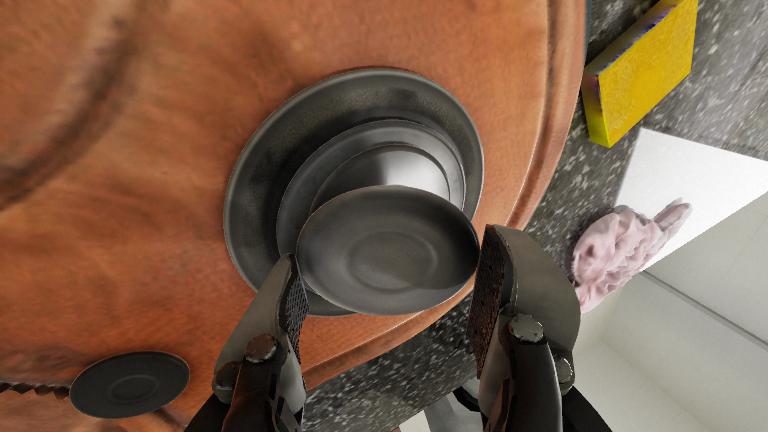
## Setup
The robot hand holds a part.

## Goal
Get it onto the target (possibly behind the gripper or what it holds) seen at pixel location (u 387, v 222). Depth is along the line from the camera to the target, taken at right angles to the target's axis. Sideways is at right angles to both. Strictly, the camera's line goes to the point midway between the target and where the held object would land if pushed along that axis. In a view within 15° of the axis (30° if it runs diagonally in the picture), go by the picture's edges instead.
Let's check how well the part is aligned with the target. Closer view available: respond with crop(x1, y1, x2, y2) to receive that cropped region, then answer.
crop(150, 52, 530, 432)
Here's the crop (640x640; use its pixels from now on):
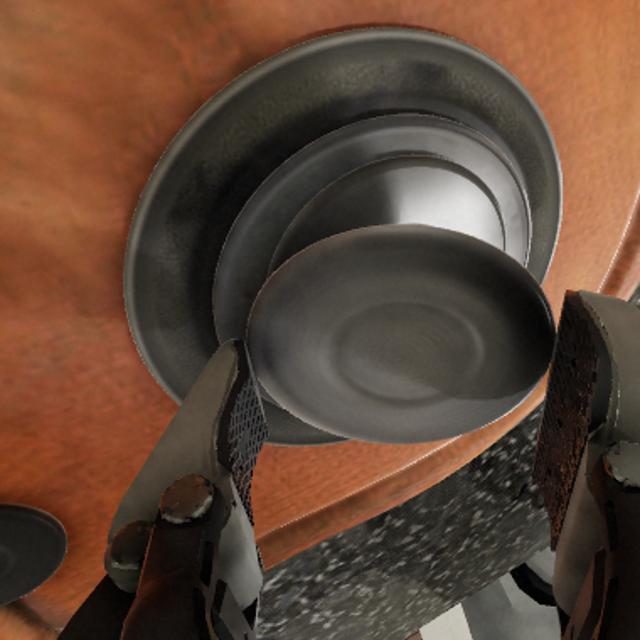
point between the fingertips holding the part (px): [400, 333]
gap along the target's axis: 21.5 mm
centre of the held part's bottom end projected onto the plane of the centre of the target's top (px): [368, 303]
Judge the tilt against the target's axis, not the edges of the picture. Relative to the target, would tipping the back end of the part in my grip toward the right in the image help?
Yes
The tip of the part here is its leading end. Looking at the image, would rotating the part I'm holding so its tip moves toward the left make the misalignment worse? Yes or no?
No
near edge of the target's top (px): [330, 192]
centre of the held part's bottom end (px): [400, 349]
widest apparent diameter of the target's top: 263 px
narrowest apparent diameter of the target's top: 199 px
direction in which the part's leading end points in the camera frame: [0.00, -0.63, 0.78]
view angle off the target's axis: 42°
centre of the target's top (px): [399, 287]
